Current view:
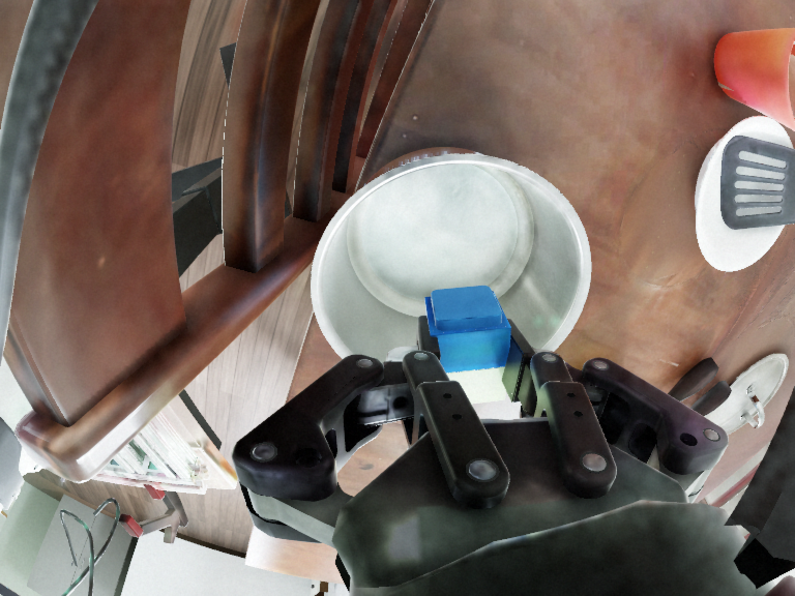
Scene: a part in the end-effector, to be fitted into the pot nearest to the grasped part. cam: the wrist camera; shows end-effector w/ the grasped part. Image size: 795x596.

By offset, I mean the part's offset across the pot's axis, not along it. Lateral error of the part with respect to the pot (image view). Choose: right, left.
Left

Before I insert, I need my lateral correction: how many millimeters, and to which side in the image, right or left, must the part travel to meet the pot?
1.7 mm, right

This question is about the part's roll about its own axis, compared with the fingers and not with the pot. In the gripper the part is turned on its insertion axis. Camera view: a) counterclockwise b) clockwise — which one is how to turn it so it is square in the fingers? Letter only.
b

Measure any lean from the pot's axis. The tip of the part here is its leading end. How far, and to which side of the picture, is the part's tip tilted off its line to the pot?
2° to the left

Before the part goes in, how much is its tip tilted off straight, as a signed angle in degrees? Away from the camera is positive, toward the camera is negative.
+6°
